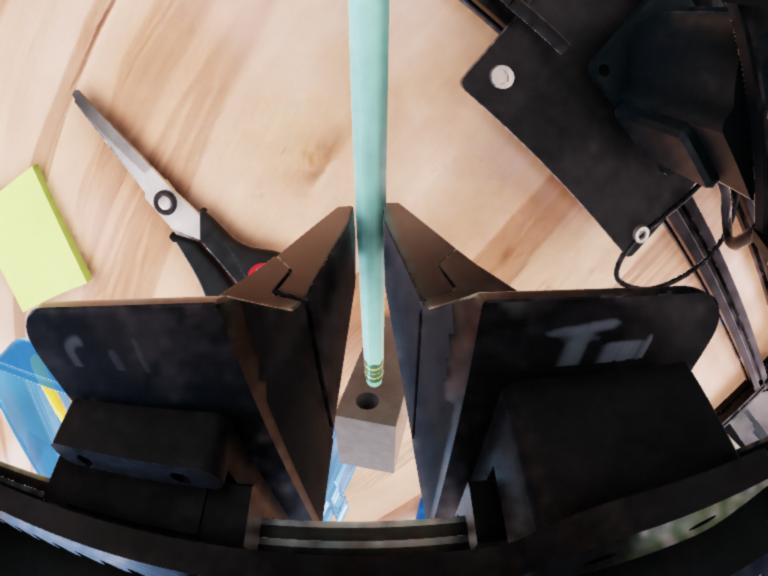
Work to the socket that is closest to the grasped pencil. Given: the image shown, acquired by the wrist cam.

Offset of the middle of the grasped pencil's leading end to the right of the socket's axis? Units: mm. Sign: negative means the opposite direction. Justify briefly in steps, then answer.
Leading end at (374, 381), socket at (367, 400)
Gap along the axis ≈ 9.5 mm
Pushed straight in, it lands at (374, 396)
Its miss has a component of 7.2 px to the right
Scale that way ≈ 2.35 px/mm
Offset = 7.2 / 2.35 = 3.1 mm
Final answer: 3.1
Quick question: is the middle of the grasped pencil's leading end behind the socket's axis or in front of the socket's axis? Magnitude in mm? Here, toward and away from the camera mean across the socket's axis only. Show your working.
Leading end at (374, 381), socket at (367, 400)
Gap along the axis ≈ 9.5 mm
Pushed straight in, it lands at (374, 396)
Its miss has a component of 3.8 px away from the viewer
Scale that way ≈ 1.71 px/mm
Offset = 3.8 / 1.71 = 2.2 mm
Final answer: Behind, 2.2 mm
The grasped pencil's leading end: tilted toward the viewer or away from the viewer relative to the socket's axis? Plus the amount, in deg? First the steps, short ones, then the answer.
If it were straight, the grasped pencil would be seen about 45° from end-on
It's seen about 28° from end-on
Its tail end leans 45 - 28 = 17° toward the viewer, so its leading end points away from the viewer
Final answer: Away, 17°
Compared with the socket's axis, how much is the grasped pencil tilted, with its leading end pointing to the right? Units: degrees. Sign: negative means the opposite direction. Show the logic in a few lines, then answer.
Leading end at (374, 381)
50 mm back along its center line: (372, 305)
If it were straight, that would be at (373, 275)
The difference has a component of 1.2 px to the left
At about 3.08 px/mm, that's 1.2 / 3.08 = 0.4 mm
Its tail end leans asin(0.4 / 50) = 0° that way
Final answer: 0
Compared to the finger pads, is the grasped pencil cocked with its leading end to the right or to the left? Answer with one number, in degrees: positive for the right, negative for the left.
0
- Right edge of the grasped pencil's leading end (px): (382, 381)
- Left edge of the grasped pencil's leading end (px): (366, 381)
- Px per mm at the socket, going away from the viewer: 1.7
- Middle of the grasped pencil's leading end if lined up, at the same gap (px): (366, 385)
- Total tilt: 17°
